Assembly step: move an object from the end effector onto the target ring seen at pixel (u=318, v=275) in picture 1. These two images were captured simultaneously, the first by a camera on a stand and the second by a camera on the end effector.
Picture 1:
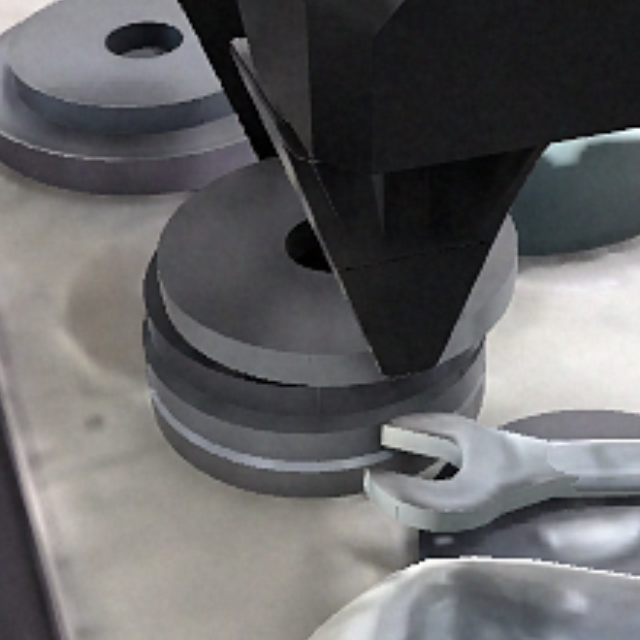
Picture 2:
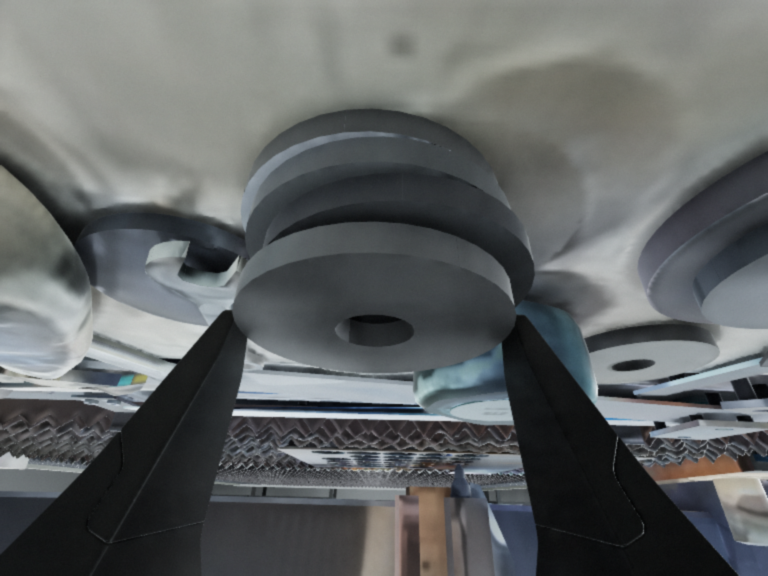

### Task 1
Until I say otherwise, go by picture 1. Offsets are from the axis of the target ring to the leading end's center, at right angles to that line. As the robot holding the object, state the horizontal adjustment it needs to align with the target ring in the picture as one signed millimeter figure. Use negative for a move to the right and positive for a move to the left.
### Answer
+4.7 mm

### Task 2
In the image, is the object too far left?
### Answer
No

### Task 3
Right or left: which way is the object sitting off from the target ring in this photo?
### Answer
right

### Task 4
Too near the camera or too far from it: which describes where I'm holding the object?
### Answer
Too near the camera.

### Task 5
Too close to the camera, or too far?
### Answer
Too close.

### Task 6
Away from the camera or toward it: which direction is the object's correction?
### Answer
Away from the camera.
